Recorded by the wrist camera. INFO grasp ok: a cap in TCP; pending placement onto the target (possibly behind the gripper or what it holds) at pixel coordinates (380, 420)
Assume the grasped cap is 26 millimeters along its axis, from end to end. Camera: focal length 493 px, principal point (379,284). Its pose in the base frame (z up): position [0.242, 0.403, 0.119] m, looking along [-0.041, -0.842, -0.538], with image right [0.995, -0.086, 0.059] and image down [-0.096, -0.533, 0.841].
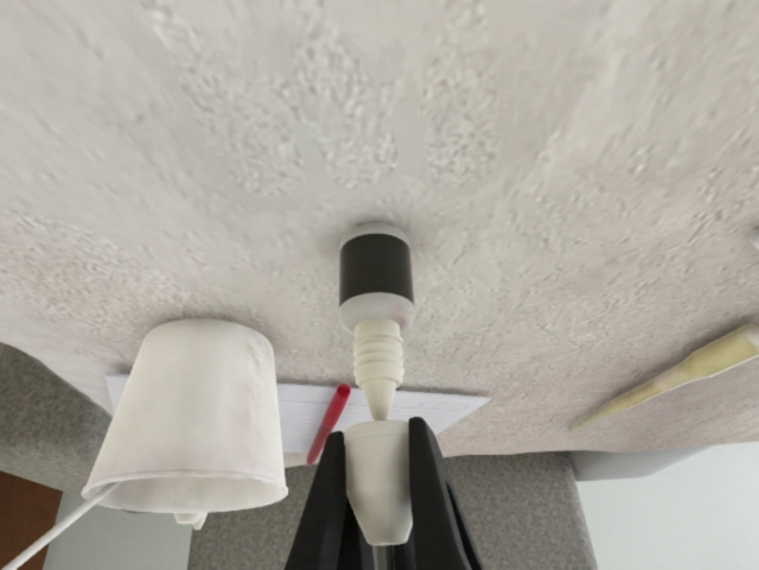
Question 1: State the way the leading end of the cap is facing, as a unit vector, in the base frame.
[0.01, 0.01, -1.00]

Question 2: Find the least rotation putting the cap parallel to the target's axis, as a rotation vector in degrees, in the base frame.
[-1, 1, 0]

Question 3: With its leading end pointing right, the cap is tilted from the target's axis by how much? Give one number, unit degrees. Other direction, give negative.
0

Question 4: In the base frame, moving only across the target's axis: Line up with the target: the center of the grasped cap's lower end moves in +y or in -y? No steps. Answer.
+y

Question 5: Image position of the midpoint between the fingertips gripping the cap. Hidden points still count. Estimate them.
(381,429)

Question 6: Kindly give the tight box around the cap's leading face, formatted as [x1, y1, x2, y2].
[343, 419, 419, 441]

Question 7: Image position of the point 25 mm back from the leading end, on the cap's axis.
(387,540)

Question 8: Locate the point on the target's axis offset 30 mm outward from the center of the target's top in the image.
(388,553)

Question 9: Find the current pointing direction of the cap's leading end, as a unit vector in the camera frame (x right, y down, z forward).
[-0.05, -0.85, 0.53]

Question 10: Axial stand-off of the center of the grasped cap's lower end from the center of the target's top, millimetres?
2.2 mm

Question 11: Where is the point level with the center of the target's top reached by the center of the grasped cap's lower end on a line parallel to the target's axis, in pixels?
(381,422)

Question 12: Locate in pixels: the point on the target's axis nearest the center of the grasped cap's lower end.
(381,429)

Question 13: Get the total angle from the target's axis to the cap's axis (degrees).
1 deg
